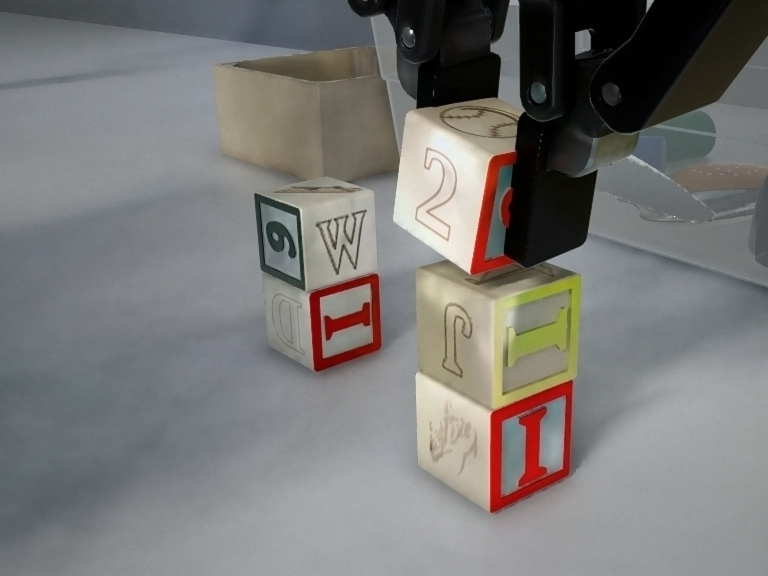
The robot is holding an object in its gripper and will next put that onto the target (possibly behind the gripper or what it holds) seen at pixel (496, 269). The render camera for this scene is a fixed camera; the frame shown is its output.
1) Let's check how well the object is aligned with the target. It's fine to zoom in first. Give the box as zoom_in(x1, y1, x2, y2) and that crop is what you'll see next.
zoom_in(210, 50, 580, 420)
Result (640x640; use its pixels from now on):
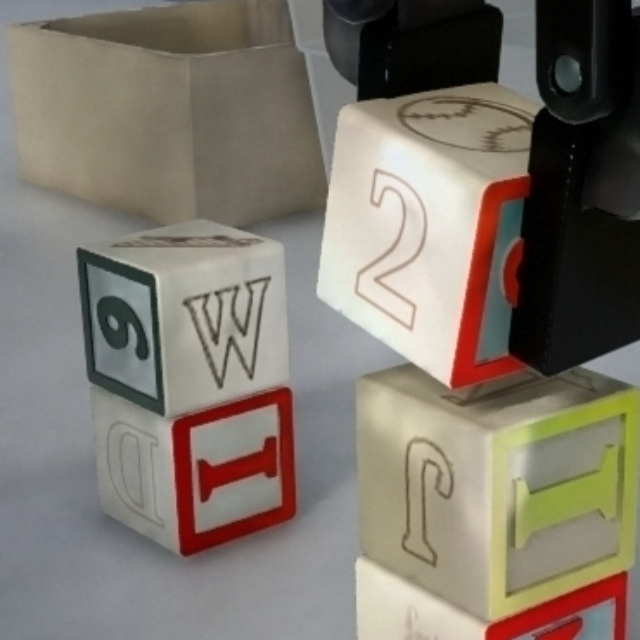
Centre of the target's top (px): (496, 380)
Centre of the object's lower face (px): (457, 323)
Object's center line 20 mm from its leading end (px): (479, 196)
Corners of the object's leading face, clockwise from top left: (313, 300), (464, 264), (603, 348), (449, 393)
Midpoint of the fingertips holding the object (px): (495, 298)
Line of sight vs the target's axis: 70°
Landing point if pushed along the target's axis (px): (457, 384)
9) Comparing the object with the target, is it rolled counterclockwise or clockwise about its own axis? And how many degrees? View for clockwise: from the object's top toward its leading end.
2° counterclockwise
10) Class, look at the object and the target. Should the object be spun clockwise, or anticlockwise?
clockwise
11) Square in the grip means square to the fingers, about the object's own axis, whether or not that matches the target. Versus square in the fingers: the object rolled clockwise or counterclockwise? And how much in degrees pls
1° clockwise
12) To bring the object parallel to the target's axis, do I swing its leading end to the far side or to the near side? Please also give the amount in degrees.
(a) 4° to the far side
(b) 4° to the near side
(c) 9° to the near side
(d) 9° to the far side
c
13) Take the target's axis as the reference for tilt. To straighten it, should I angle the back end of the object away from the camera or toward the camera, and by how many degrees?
Away from the camera, 9 degrees
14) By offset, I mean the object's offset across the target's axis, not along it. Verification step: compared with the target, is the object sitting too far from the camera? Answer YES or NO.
NO
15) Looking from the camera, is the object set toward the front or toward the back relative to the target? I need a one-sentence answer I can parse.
It is set toward the front.
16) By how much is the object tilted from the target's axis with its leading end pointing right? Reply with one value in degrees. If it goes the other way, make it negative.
-9
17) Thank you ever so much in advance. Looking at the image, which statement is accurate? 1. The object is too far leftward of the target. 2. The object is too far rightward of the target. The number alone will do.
1
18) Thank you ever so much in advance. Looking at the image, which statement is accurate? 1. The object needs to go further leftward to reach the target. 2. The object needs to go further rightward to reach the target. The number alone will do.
2
